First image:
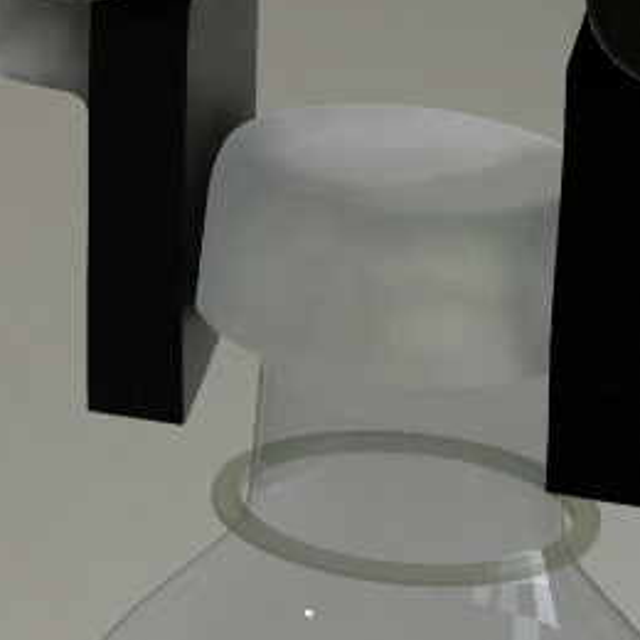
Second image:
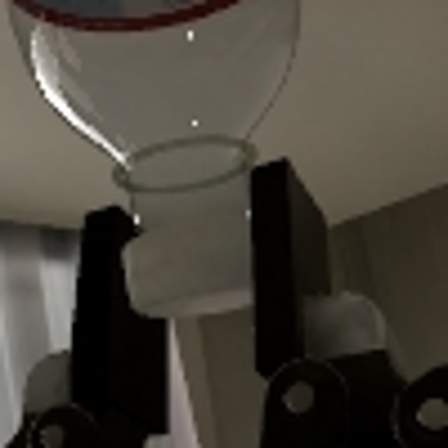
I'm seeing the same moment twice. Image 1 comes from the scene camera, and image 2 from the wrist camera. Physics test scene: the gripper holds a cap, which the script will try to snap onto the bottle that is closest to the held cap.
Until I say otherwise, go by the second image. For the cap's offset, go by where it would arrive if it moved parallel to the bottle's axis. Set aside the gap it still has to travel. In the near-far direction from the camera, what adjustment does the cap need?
Move it farther from the camera.
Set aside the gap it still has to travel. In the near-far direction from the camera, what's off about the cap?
It's too near the camera.
